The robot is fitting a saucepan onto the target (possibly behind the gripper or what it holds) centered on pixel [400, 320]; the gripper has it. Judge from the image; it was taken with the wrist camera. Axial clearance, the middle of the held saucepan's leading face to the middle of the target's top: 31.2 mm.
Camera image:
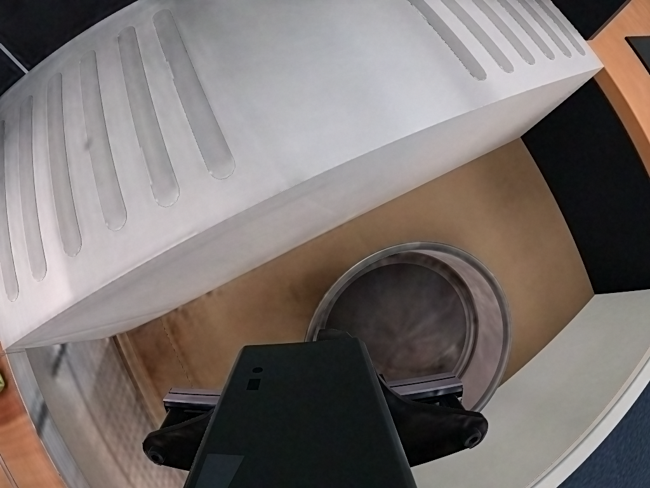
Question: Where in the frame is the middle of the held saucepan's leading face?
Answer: (398, 338)

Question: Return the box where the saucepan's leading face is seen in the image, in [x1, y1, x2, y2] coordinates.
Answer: [313, 253, 473, 412]

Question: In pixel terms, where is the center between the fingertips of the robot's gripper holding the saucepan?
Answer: (310, 353)

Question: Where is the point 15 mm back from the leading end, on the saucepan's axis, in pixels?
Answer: (408, 347)

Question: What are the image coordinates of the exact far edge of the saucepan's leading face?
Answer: (467, 353)

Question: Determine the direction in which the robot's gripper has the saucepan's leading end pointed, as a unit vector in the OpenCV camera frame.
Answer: [-0.08, -0.01, 1.00]

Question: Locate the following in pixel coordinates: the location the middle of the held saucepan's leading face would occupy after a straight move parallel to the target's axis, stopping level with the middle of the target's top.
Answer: (383, 332)

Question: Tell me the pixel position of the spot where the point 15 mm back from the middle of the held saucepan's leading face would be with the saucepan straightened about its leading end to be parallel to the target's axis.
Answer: (408, 341)

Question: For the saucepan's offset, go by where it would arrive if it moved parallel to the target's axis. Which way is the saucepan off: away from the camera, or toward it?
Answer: toward

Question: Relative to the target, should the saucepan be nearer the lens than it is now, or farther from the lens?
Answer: Farther

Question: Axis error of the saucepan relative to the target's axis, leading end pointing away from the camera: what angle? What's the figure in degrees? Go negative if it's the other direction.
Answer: -3.9

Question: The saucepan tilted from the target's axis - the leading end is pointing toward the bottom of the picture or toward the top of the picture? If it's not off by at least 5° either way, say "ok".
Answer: Up

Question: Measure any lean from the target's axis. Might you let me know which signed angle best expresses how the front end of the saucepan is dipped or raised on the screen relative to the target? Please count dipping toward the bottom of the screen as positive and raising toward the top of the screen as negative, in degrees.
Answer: -9.8°
